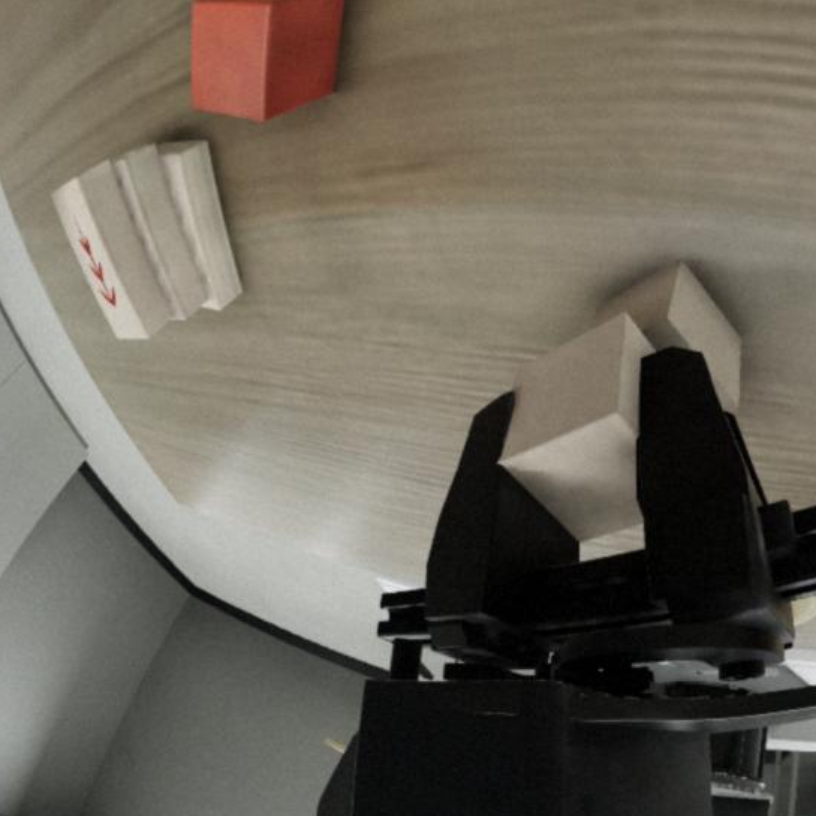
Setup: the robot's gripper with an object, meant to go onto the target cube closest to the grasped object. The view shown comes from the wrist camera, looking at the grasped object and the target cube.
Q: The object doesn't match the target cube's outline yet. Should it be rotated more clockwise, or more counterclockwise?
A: It should be rotated more counterclockwise.

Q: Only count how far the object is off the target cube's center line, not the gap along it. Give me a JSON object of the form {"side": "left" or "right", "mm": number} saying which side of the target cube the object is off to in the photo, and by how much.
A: {"side": "left", "mm": 10.4}

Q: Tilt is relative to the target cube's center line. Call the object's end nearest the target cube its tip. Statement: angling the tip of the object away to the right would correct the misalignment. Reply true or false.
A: true

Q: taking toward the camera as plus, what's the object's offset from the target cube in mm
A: +2.0 mm

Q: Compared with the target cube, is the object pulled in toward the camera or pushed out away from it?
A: Pulled in

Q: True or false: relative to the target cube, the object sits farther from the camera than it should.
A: False

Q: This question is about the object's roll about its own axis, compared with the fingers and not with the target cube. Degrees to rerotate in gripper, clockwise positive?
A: +6°

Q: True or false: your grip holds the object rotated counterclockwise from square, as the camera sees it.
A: True

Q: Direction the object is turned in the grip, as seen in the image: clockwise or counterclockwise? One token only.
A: counterclockwise
